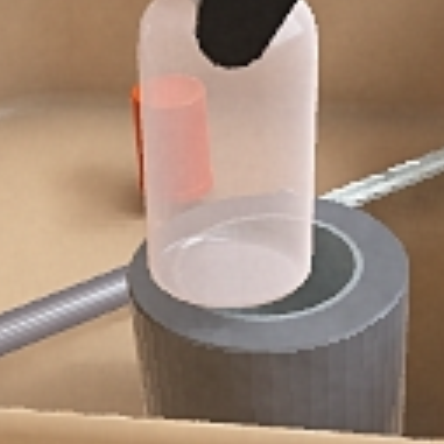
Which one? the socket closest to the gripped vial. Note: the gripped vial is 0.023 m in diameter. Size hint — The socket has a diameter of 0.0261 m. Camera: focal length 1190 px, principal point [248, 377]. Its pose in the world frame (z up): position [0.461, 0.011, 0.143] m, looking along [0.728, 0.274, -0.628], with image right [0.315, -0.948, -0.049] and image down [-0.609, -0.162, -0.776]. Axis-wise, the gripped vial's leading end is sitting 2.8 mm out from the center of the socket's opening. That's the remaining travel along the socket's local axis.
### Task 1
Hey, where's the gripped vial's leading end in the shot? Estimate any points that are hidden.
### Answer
[229, 273]

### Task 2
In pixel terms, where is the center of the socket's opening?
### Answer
[267, 264]

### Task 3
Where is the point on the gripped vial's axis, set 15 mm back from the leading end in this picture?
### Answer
[229, 175]

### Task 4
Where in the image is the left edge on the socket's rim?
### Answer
[179, 269]

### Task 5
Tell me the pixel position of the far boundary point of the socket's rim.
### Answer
[263, 218]

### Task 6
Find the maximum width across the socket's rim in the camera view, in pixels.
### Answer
175

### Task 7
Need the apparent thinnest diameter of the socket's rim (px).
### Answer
97

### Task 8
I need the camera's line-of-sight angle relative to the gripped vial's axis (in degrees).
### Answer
63

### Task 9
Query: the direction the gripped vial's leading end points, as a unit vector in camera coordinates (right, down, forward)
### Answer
[0.00, 0.84, 0.54]

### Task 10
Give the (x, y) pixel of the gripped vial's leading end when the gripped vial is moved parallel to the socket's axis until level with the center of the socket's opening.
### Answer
[231, 289]

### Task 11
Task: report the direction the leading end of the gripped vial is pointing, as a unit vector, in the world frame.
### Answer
[-0.12, 0.01, -0.99]

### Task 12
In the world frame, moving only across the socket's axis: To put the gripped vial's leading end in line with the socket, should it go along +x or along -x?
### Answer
+x

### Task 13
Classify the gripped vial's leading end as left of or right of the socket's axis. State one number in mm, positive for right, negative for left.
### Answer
-5.5

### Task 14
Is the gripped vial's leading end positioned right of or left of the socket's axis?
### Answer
Left

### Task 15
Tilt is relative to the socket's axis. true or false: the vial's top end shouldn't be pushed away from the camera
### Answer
true

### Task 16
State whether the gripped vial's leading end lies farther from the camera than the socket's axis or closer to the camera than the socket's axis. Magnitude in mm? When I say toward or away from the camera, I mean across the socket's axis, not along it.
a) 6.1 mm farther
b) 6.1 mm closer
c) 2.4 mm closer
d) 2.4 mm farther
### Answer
b

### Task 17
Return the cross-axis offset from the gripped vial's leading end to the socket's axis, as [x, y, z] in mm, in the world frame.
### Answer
[7.6, -3.1, 0.0]
